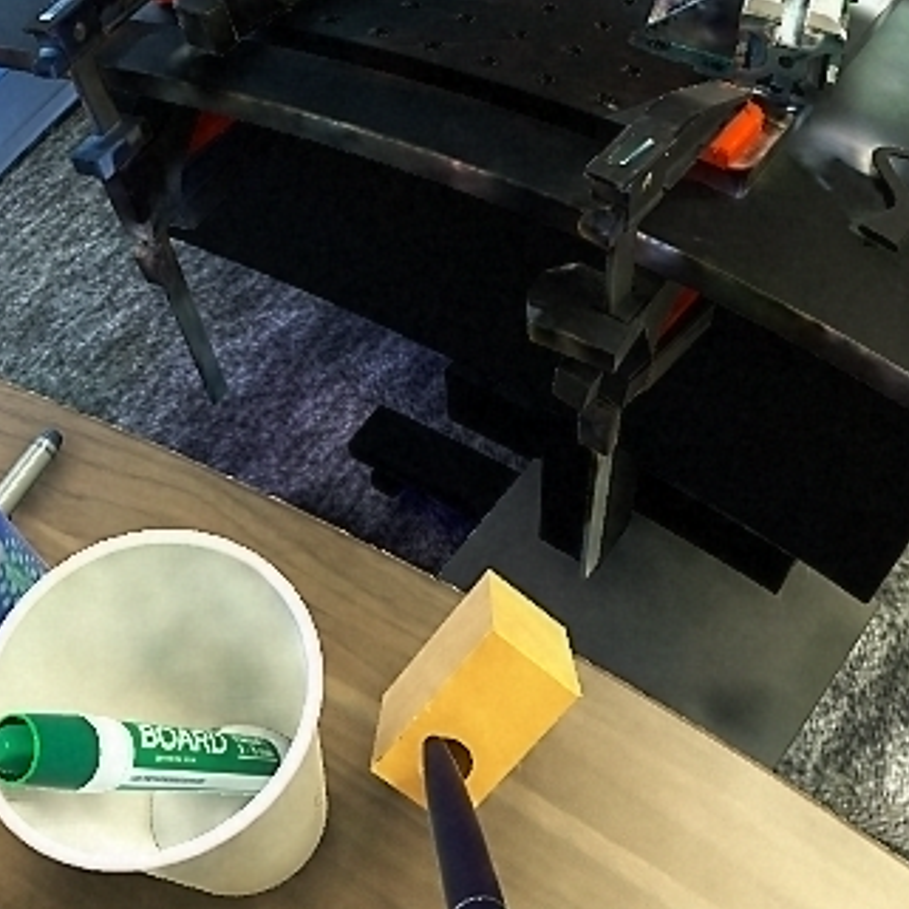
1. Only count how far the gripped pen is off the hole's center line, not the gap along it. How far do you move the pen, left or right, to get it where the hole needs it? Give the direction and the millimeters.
3 mm right
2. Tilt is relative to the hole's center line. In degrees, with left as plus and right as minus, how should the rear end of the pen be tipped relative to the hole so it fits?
+9°
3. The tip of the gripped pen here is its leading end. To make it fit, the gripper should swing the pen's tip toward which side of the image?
Right
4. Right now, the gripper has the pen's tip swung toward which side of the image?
Left
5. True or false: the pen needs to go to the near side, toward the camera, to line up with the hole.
False
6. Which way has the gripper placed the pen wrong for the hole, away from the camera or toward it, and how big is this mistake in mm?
Toward the camera, 8 mm.
